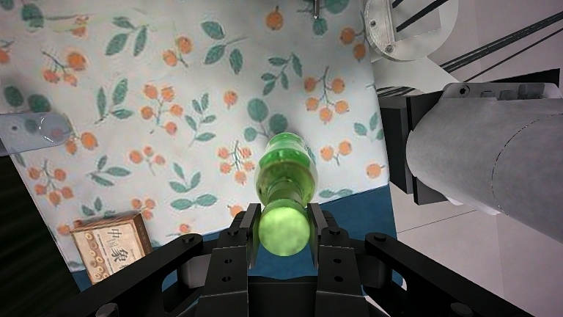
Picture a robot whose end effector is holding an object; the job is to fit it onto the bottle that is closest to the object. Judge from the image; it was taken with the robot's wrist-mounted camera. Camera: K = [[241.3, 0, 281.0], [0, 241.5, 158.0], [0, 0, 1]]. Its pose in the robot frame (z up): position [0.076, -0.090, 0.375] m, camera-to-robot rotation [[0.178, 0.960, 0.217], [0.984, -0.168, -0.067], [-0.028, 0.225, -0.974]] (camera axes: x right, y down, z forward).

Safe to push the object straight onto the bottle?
Not yet. Tilt the object's rear end 5 deg further from the camera, pivoting on its leading end. Then push it straight on.

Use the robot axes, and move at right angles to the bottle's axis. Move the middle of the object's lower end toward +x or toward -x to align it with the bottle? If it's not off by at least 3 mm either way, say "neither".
neither

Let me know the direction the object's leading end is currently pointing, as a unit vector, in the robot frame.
[0.09, -0.02, -1.00]

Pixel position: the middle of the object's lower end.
(284, 220)

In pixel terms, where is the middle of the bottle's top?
(284, 205)

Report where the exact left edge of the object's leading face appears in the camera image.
(260, 219)

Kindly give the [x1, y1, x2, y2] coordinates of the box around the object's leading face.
[260, 197, 308, 243]

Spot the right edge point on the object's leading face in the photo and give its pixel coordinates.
(308, 221)

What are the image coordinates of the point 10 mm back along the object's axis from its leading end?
(284, 227)

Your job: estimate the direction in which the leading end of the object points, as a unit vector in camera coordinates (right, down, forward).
[0.02, -0.13, 0.99]

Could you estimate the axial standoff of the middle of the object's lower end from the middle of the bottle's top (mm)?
23.4

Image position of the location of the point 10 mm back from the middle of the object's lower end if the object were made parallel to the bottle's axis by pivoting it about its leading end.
(284, 228)

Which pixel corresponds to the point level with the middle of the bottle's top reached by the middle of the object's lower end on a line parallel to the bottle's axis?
(284, 205)
